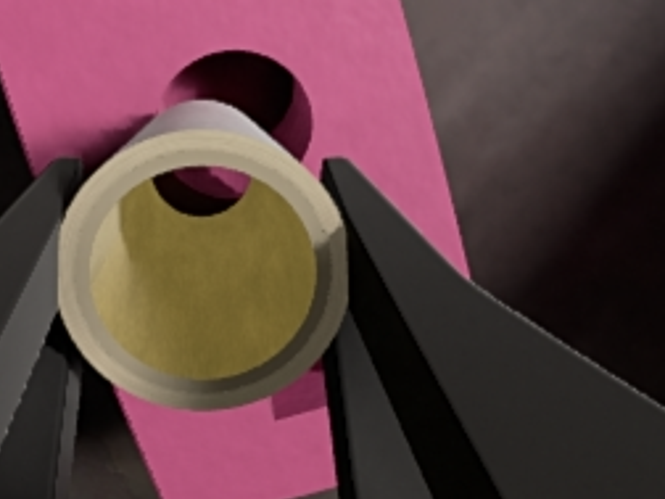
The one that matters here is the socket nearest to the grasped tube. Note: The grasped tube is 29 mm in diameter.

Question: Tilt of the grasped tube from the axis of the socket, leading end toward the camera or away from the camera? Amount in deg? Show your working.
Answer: Leading end at (201, 166)
50 mm back along its center line: (201, 196)
If it were straight, that would be at (204, 264)
The difference has a component of 64.5 px toward the camera
At about 5.57 px/mm, that's 64.5 / 5.57 = 11.6 mm
Its back end leans asin(11.6 / 50) = 13° that way, so its leading end points away from the camera
=> away, 13°
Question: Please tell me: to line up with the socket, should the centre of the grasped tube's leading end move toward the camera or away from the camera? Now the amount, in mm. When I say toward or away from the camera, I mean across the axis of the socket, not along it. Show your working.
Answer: Leading end at (201, 166), socket at (234, 126)
Gap along the axis ≈ 4.0 mm
Pushed straight in, it lands at (201, 160)
Its miss has a component of 31.8 px away from the camera
Scale that way ≈ 4.33 px/mm
Offset = 31.8 / 4.33 = 7.3 mm
=> toward, 7.3 mm
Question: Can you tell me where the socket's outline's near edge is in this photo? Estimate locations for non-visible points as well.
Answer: (228, 50)
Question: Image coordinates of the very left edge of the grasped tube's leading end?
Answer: (133, 172)
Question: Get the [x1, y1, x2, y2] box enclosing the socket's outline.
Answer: [155, 49, 312, 198]
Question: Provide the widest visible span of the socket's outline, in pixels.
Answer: 158 px
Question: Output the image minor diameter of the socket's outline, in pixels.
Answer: 148 px
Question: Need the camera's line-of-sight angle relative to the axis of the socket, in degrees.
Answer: 17°
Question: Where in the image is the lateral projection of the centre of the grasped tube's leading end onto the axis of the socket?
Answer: (235, 131)
